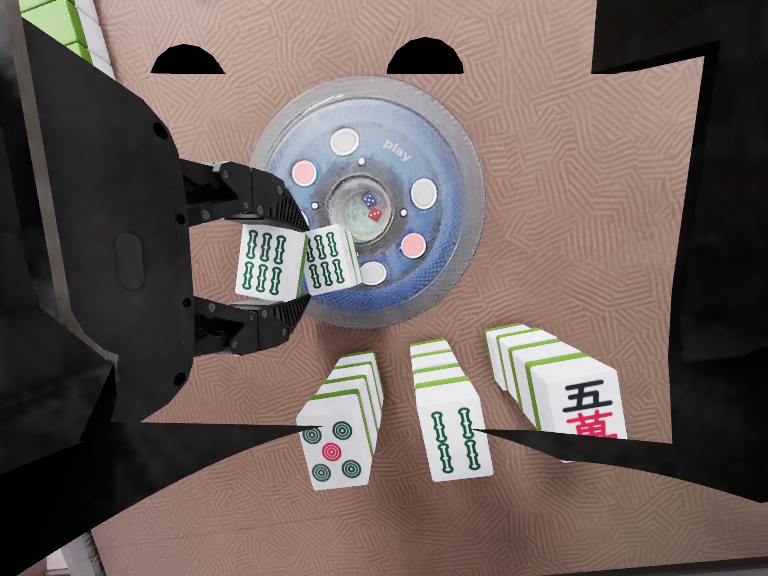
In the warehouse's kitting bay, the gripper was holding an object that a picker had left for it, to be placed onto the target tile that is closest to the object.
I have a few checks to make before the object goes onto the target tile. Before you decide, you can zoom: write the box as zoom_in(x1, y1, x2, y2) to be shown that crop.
zoom_in(170, 140, 390, 360)
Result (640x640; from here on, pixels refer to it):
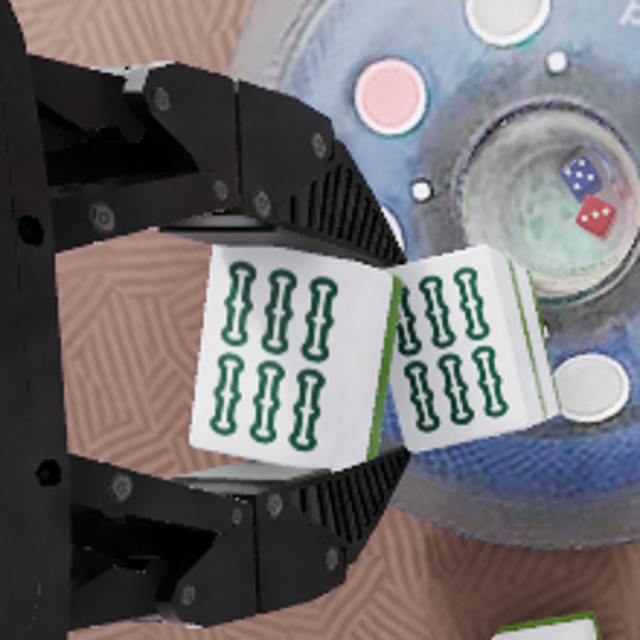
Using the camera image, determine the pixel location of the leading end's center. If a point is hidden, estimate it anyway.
(327, 358)
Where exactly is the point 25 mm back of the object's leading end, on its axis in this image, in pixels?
(272, 357)
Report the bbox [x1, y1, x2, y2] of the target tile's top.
[360, 241, 531, 455]
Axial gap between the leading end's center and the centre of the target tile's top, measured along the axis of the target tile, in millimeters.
3.0 mm
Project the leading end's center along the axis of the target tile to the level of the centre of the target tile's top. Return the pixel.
(332, 358)
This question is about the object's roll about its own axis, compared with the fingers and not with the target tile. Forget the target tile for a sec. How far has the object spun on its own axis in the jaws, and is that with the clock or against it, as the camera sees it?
10 degrees with the clock
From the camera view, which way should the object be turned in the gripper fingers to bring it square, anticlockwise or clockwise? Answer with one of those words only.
anticlockwise
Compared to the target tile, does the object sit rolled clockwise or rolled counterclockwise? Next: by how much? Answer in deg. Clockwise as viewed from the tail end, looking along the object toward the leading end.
Clockwise, 23°
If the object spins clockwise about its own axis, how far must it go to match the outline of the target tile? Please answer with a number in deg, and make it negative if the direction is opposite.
-23
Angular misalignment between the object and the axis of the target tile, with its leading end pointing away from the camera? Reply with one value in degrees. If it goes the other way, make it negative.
1
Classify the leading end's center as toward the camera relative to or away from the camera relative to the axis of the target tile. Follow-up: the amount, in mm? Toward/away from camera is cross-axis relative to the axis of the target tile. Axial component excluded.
Away, 31.4 mm
